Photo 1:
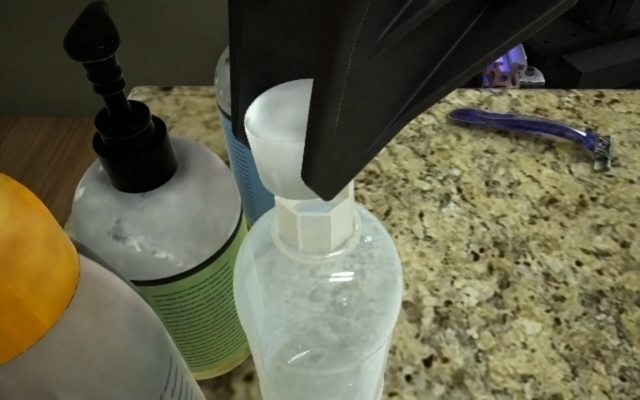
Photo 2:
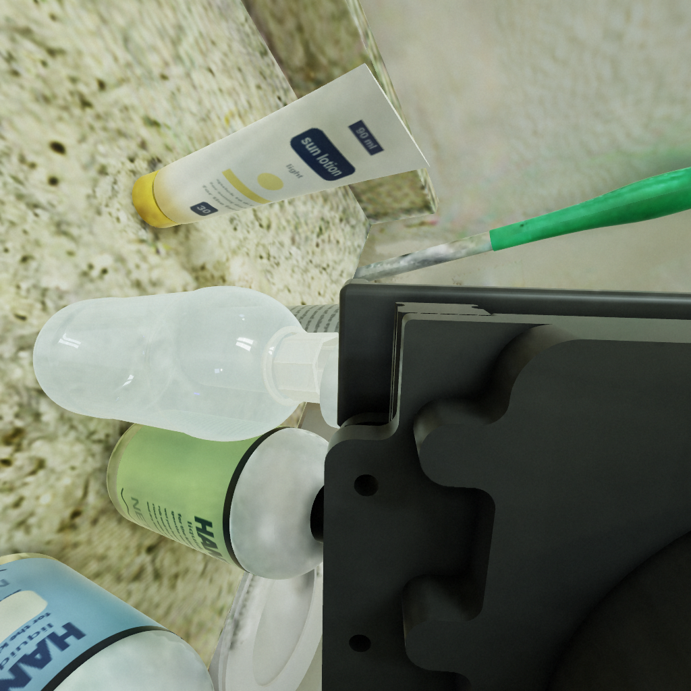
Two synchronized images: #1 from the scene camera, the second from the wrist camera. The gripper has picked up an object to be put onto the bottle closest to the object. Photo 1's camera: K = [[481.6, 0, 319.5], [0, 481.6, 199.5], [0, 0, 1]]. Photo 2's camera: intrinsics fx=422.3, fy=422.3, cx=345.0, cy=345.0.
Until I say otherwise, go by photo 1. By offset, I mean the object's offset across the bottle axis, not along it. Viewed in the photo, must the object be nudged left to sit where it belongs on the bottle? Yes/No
No
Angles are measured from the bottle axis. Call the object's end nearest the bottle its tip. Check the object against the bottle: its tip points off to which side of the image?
Right
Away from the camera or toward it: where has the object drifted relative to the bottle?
Away from it
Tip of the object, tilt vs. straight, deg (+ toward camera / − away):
4.5°
